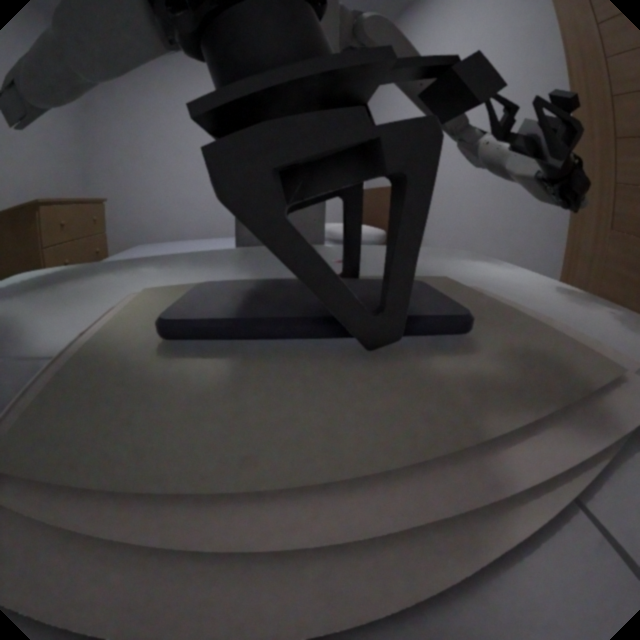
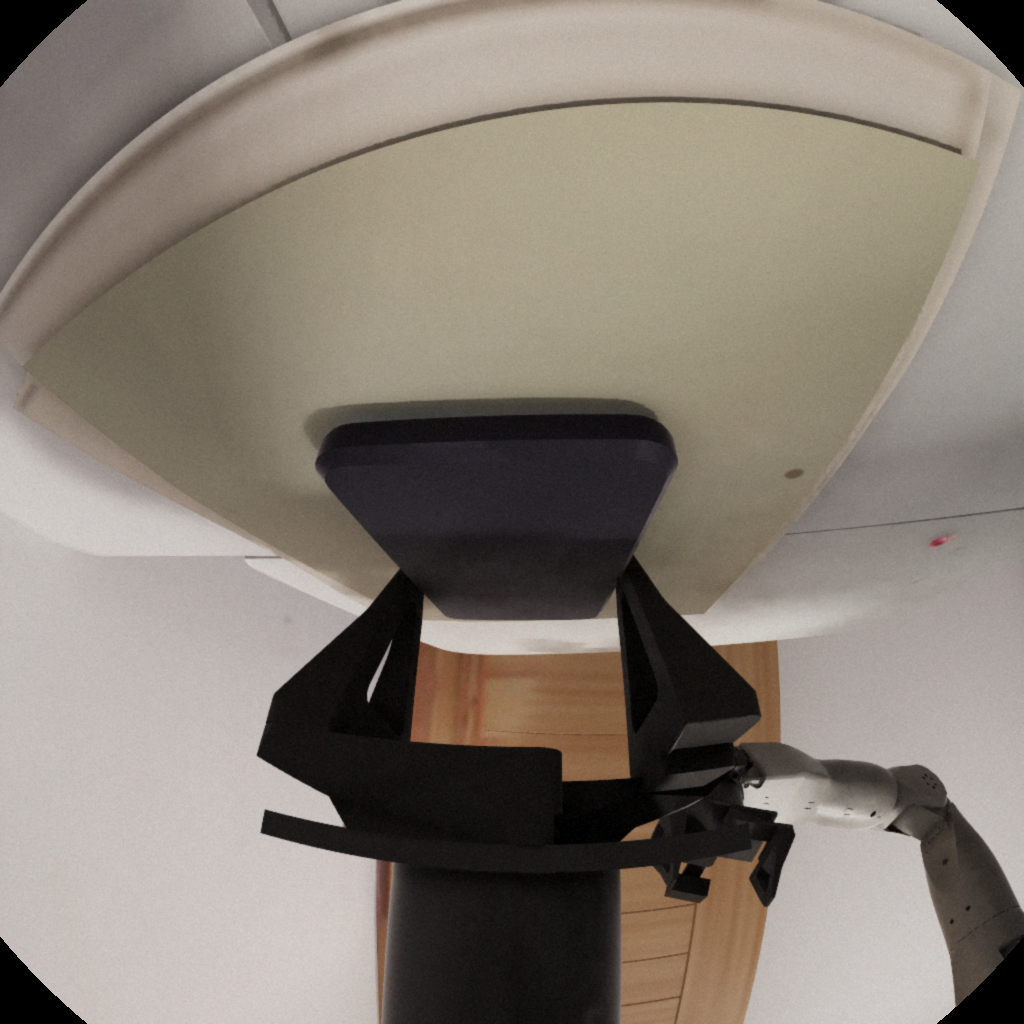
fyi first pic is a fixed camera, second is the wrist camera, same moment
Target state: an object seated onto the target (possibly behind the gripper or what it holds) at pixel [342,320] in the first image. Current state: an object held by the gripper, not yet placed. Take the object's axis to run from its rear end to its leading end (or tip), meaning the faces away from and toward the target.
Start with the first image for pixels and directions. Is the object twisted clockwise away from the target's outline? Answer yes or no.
Yes

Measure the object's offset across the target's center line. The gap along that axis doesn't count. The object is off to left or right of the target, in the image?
Left

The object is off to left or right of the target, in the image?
Left

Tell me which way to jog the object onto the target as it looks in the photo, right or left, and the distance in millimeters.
Right, 12.8 millimeters

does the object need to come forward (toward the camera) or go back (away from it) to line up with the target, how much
forward, 1.2 mm
